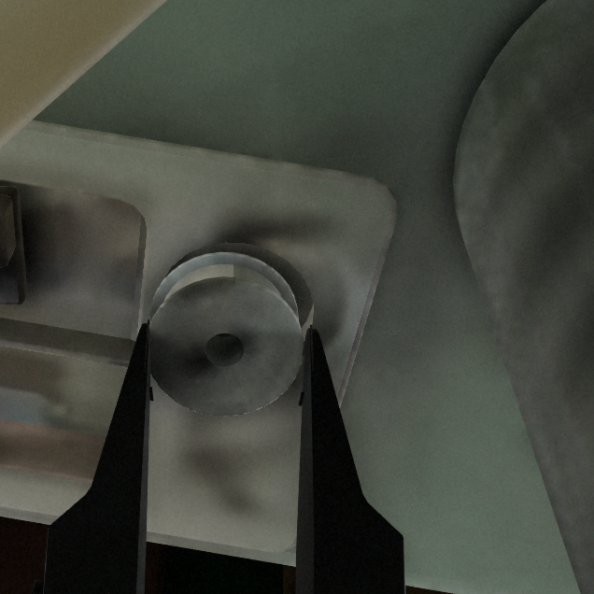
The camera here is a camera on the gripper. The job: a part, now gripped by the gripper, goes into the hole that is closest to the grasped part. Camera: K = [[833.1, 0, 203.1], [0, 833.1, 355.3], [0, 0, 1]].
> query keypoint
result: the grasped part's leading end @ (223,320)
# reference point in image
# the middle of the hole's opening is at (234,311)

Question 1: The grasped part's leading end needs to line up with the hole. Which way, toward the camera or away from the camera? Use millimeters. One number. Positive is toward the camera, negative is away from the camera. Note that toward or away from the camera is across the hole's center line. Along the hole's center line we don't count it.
-0.3
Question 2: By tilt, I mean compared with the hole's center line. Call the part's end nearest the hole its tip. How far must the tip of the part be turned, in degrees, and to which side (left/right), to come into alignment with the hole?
5 degrees, right
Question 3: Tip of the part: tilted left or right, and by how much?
Left by 5°
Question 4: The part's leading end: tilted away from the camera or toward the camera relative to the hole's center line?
away
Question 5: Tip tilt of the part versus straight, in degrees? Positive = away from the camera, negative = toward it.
+8°
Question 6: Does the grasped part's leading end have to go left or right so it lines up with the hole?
right
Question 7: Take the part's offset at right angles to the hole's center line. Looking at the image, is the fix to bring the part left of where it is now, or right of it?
The fix is to bring it right.
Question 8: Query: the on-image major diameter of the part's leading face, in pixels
148
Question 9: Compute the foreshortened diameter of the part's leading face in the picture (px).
131
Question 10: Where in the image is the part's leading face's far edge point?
(215,382)
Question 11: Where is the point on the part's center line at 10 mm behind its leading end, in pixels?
(224,348)
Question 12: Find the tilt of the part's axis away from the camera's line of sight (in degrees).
28
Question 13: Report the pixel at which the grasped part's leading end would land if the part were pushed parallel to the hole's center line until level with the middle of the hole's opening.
(225,308)
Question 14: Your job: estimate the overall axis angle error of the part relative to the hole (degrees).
9
